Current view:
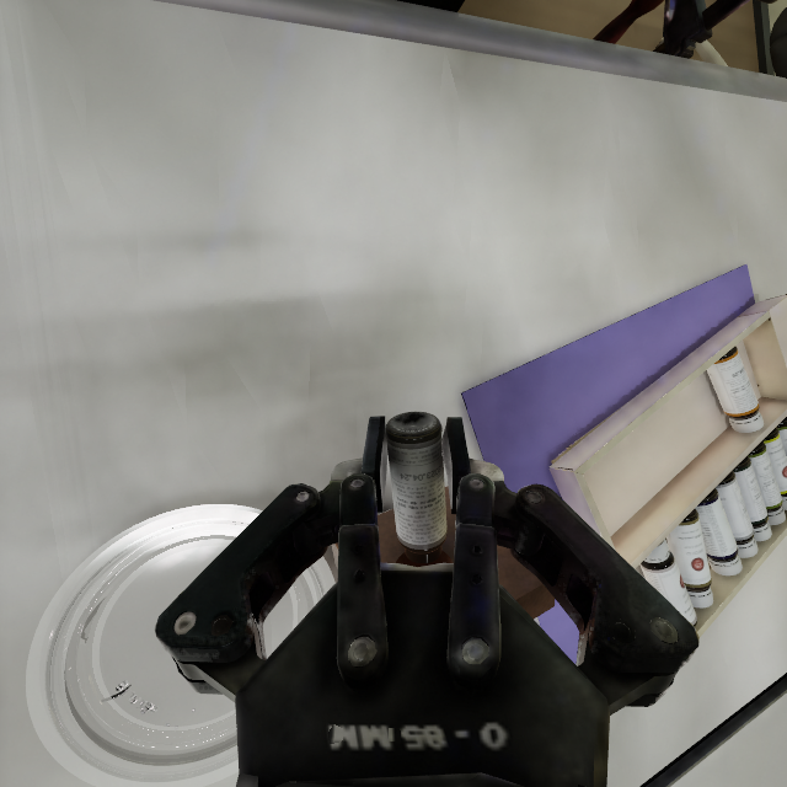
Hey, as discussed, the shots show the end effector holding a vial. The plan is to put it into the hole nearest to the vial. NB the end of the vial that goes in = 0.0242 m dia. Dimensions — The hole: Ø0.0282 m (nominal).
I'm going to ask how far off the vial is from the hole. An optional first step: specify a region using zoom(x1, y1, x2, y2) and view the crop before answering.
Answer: zoom(310, 400, 550, 640)
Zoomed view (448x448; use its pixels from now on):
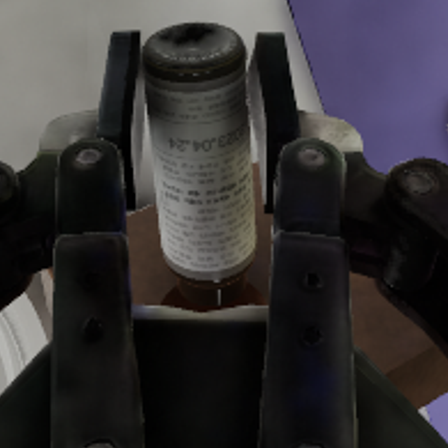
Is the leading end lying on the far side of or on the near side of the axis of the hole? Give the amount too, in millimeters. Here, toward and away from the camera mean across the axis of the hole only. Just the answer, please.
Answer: far side, 7.6 mm
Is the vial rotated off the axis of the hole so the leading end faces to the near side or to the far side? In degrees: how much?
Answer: 0°
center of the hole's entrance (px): (212, 313)
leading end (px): (211, 280)
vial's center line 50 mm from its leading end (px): (198, 117)
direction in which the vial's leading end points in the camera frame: [0.09, 0.92, 0.38]
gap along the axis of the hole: 3.8 mm
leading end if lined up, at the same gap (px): (211, 302)
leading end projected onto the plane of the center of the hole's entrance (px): (212, 291)
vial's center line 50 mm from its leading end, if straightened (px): (196, 117)
